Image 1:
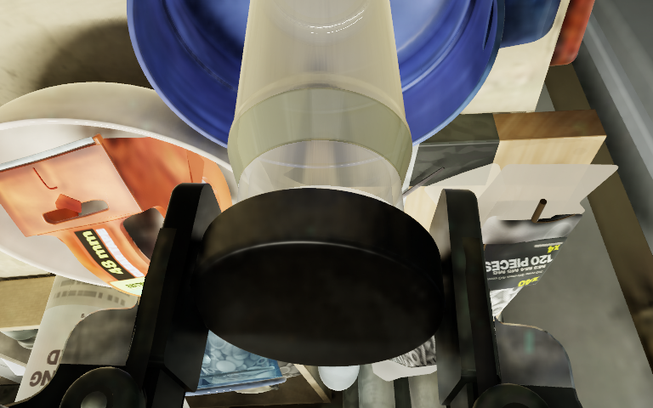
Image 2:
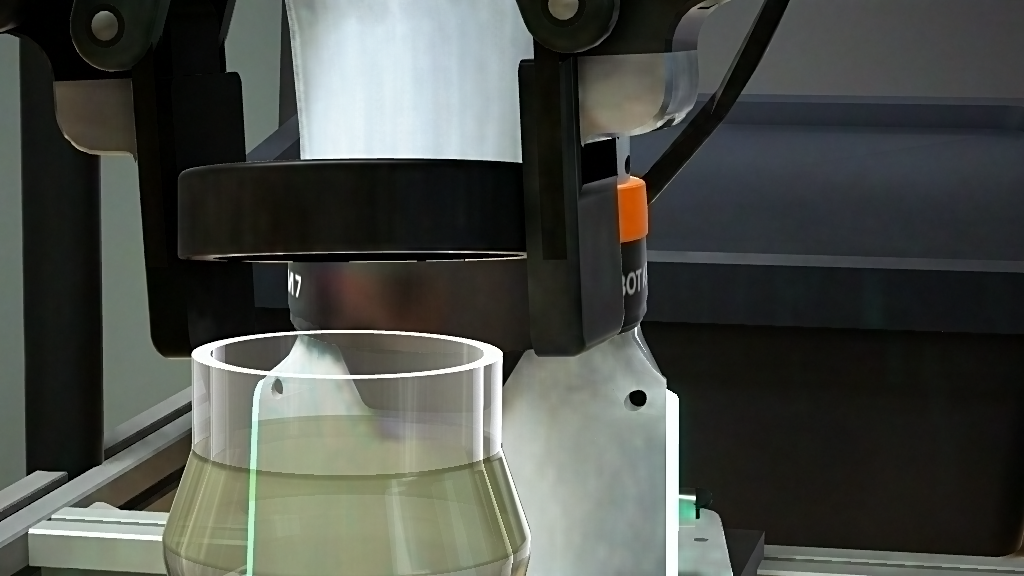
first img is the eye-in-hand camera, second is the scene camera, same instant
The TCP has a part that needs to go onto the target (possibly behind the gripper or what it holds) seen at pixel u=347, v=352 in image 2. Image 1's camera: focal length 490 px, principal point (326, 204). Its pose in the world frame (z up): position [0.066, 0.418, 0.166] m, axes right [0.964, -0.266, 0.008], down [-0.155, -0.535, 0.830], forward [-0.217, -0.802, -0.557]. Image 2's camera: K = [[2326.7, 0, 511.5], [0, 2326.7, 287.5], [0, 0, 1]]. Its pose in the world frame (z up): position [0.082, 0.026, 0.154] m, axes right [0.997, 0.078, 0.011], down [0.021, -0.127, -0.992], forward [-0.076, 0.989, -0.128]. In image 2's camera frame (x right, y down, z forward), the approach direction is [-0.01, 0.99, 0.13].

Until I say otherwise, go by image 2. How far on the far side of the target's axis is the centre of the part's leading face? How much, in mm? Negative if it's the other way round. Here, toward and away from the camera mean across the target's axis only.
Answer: 6
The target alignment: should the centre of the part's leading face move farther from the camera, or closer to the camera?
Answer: closer
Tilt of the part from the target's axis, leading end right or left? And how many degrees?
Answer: 1° right
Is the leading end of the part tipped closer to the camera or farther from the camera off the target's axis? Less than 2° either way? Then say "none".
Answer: closer
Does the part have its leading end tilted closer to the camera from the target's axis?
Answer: yes
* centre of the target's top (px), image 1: (320, 235)
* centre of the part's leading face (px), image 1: (320, 267)
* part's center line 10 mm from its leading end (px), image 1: (316, 310)
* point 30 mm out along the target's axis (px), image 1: (320, 364)
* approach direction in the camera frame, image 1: [-0.01, -0.83, 0.56]
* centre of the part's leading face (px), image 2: (369, 257)
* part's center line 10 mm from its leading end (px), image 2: (368, 181)
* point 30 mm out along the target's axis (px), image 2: (348, 121)
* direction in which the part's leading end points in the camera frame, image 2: [0.01, 1.00, -0.01]
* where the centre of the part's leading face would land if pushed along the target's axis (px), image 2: (368, 345)
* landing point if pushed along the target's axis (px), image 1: (319, 220)
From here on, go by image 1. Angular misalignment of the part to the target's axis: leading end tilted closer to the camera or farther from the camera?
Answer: farther
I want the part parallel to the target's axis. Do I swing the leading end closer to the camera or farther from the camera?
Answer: closer
